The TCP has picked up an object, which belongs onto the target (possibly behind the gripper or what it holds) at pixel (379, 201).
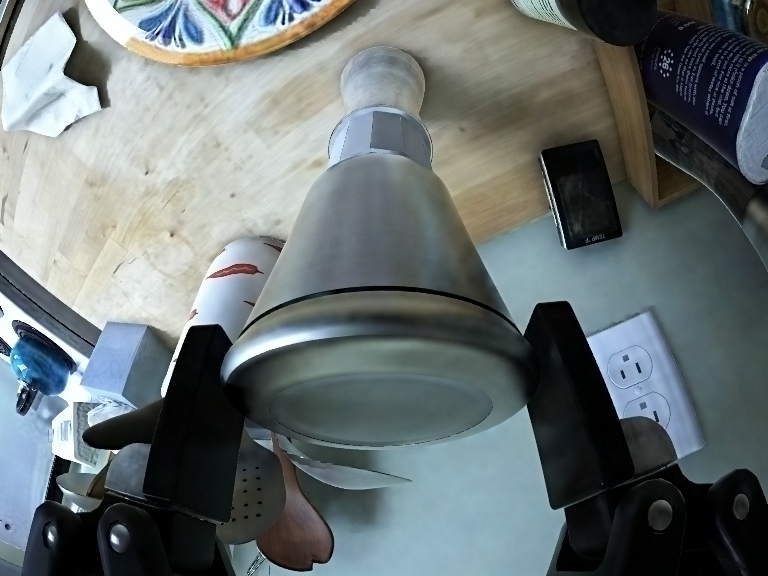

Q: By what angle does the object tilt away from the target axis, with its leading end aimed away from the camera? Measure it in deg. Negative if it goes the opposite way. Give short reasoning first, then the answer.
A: Leading end at [378, 220]
50 mm back along its center line: [380, 364]
If it were straight, that would be at [375, 361]
The difference has a component of 2.8 px farther from the camera
At about 2.22 px/mm, that's 2.8 / 2.22 = 1.3 mm
Its back end leans asin(1.3 / 50) = 1° that way, so its leading end points closer to the camera
=> -1
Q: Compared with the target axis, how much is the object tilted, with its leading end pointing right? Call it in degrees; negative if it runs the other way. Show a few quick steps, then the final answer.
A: Leading end at [378, 220]
50 mm back along its center line: [380, 364]
If it were straight, that would be at [375, 361]
The difference has a component of 5.2 px right
At about 4.58 px/mm, that's 5.2 / 4.58 = 1.1 mm
Its back end leans asin(1.1 / 50) = 1° that way, so its leading end points left
=> -1
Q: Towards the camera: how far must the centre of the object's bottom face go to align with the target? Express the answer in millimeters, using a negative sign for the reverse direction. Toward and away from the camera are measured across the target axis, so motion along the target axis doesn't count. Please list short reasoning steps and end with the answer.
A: Leading end at [378, 220], target at [379, 201]
Gap along the axis ≈ 16.2 mm
Pushed straight on, it lands at [379, 192]
Its miss has a component of 8.4 px closer to the camera
Scale that way ≈ 2.34 px/mm
Offset = 8.4 / 2.34 = 3.6 mm
=> -3.6
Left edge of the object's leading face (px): [303, 220]
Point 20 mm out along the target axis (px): [378, 236]
